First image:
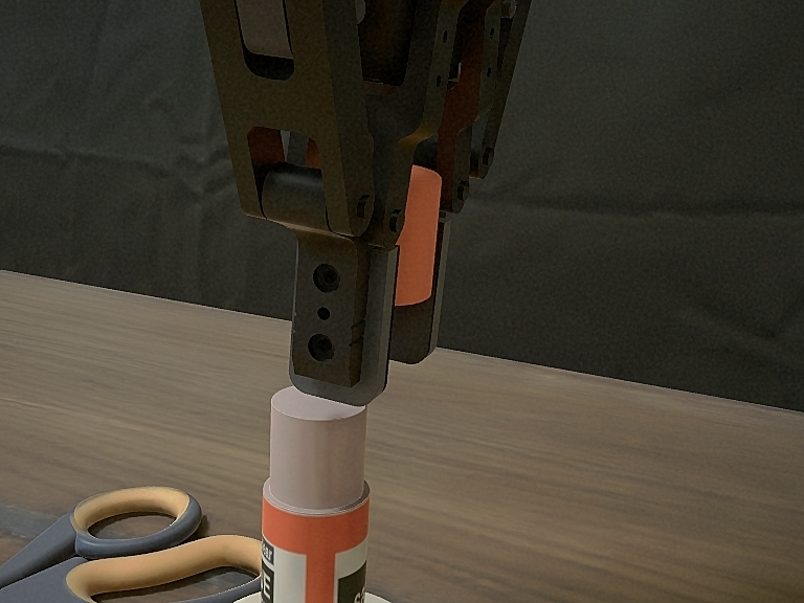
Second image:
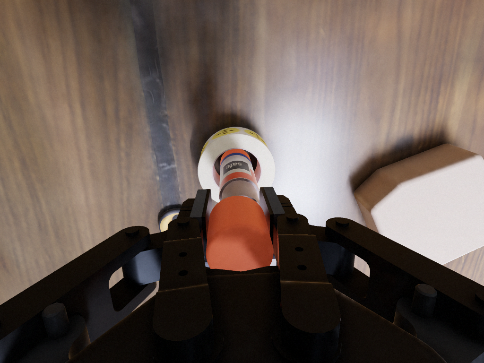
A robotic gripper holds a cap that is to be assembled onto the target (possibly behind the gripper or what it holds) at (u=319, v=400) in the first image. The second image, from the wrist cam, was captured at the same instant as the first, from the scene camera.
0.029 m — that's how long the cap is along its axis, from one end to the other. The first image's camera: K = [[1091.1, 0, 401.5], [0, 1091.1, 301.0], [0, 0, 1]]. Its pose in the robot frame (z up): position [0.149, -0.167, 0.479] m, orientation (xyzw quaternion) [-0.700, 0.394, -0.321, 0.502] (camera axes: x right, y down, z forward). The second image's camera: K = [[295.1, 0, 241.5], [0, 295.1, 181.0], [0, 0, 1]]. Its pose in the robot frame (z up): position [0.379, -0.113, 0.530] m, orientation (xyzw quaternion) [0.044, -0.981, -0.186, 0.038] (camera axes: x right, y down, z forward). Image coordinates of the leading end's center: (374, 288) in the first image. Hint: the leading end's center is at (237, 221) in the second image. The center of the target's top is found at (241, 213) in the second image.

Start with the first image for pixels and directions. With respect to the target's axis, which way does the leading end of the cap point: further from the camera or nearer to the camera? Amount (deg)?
1° further
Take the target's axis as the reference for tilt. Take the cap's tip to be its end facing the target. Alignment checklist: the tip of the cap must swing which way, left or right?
right
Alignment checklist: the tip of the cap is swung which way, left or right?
left
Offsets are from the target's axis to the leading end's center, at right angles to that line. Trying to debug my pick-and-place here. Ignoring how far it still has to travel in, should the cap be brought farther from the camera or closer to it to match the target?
Farther
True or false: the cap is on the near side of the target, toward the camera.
True
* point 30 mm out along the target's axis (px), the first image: (323, 284)
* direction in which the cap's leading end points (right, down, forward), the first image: [-0.09, 0.95, 0.30]
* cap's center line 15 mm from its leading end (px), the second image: (238, 237)
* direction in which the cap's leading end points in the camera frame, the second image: [-0.05, -0.34, 0.94]
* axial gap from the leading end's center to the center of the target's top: 30 mm
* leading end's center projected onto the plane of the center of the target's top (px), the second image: (235, 195)
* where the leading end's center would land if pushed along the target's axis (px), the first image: (369, 405)
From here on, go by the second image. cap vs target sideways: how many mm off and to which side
3 mm, left
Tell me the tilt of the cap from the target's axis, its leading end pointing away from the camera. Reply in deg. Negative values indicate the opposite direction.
2
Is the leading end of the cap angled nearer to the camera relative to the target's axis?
no
